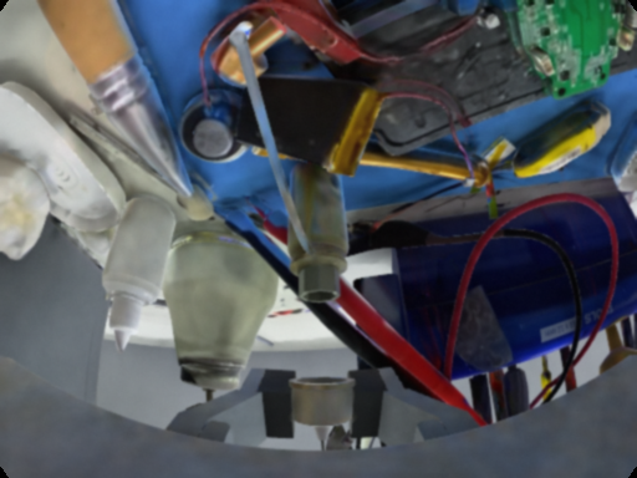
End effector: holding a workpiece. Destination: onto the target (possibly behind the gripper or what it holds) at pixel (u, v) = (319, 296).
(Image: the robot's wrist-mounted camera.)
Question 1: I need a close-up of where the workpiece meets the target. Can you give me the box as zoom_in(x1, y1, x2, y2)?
zoom_in(180, 208, 450, 478)
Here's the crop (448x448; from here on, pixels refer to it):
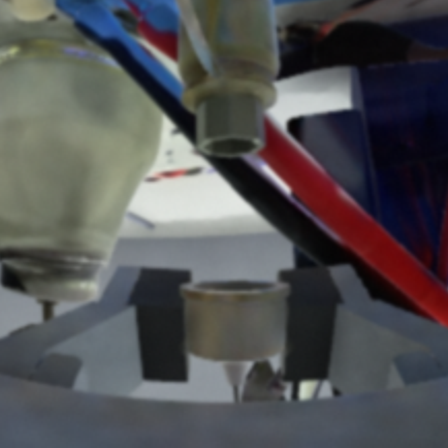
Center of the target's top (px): (231, 147)
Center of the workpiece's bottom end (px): (234, 286)
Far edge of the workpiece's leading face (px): (234, 280)
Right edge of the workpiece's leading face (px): (289, 284)
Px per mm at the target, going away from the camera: 1.6
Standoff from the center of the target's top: 27.5 mm
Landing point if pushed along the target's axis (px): (230, 144)

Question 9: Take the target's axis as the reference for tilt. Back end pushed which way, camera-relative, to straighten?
Toward the camera.

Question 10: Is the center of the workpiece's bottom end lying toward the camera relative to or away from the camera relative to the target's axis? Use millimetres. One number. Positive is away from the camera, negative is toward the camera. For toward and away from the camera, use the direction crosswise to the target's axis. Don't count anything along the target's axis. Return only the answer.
-1.9

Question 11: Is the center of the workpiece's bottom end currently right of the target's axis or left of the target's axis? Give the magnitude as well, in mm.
Left, 0.2 mm
